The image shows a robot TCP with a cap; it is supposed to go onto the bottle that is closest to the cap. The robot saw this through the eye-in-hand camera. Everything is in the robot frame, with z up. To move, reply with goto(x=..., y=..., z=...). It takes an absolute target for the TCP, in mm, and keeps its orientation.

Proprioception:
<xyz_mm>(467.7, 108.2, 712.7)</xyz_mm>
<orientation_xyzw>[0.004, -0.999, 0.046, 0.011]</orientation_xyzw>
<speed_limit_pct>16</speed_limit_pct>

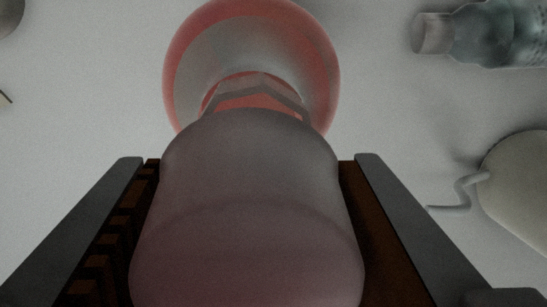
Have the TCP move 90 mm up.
goto(x=467.7, y=108.2, z=802.7)
